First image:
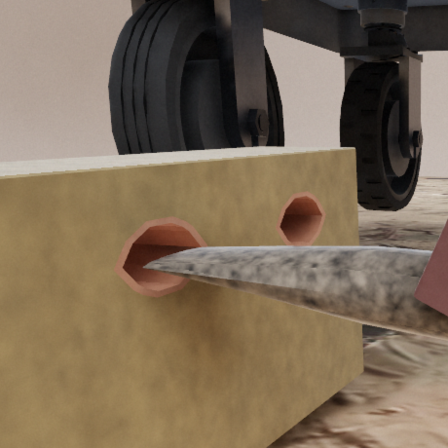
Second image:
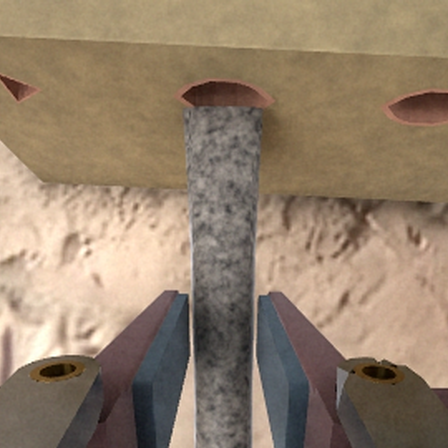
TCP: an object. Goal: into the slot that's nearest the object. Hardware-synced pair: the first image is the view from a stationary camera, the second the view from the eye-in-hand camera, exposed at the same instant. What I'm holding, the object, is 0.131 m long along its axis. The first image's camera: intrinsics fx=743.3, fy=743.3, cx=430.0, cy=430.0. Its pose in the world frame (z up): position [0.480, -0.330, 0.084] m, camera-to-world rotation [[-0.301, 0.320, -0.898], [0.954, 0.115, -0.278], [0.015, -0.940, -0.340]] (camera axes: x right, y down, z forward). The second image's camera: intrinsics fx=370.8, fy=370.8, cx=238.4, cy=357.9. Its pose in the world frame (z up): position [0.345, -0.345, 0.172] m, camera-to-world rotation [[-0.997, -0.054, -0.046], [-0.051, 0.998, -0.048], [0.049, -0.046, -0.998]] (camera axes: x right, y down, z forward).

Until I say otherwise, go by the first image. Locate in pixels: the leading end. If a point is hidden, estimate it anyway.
(177, 257)
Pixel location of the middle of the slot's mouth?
(164, 256)
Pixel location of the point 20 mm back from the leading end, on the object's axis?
(268, 270)
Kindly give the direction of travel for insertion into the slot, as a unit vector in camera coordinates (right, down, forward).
[-0.95, -0.12, 0.28]
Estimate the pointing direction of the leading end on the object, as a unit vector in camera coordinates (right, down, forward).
[-0.96, -0.18, 0.20]
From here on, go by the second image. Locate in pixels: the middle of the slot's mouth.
(224, 98)
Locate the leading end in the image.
(222, 108)
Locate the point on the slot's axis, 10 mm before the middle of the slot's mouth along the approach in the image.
(222, 130)
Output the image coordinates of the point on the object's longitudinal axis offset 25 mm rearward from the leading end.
(223, 193)
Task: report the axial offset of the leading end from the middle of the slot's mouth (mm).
3
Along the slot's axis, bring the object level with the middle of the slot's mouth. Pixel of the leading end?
(223, 98)
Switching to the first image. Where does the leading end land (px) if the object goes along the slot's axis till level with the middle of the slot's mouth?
(164, 256)
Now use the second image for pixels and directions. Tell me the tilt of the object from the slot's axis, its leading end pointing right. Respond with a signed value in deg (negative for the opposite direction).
-3
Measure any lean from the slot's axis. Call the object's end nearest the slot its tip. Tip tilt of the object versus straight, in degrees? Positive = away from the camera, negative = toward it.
-5°
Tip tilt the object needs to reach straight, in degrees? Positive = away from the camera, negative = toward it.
+5°
